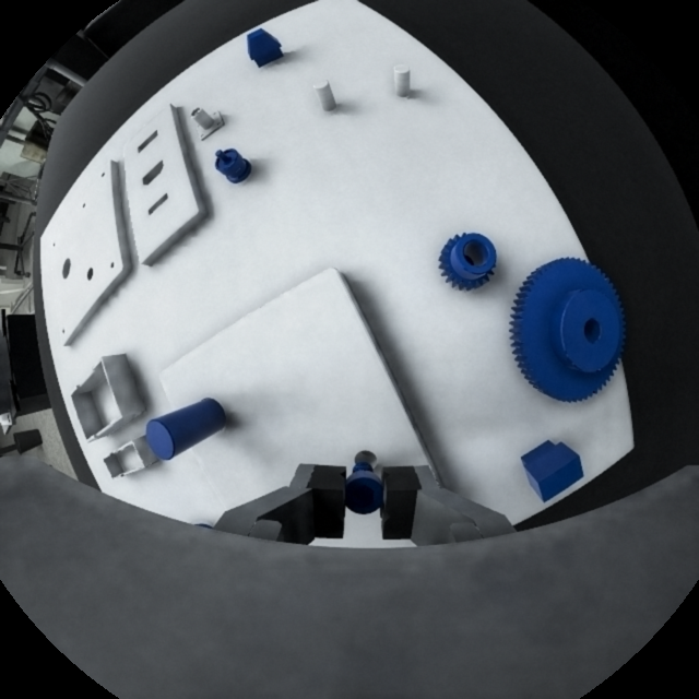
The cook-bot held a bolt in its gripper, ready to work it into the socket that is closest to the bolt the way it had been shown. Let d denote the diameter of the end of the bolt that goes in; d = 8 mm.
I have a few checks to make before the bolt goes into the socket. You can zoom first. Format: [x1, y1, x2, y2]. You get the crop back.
[300, 420, 410, 530]
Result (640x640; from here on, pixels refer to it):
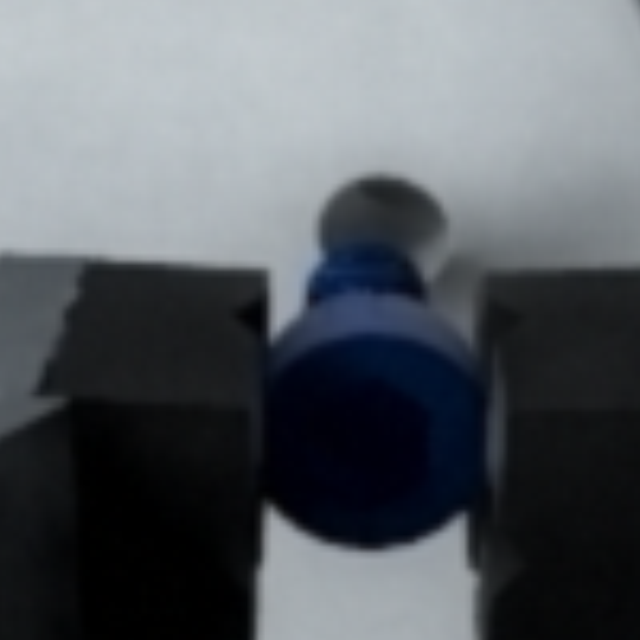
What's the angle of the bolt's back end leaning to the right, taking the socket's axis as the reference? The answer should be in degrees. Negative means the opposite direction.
5
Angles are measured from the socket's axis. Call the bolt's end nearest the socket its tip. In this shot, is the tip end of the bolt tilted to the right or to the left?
It's tilted to the left.
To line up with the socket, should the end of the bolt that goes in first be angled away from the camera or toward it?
toward
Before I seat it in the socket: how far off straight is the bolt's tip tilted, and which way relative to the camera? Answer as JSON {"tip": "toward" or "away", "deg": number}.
{"tip": "away", "deg": 13}
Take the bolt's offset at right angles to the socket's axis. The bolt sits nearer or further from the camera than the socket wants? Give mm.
Further, 2 mm.
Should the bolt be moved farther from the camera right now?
No
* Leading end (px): (365, 295)
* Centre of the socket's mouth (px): (384, 236)
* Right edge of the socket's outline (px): (447, 250)
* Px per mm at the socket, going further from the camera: 12.7
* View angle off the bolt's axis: 16 deg
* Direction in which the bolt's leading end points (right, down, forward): [0.03, 0.13, 0.99]
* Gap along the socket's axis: 5 mm
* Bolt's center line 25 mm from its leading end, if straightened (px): (308, 505)
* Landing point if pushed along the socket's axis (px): (372, 265)
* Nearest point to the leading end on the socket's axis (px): (376, 265)
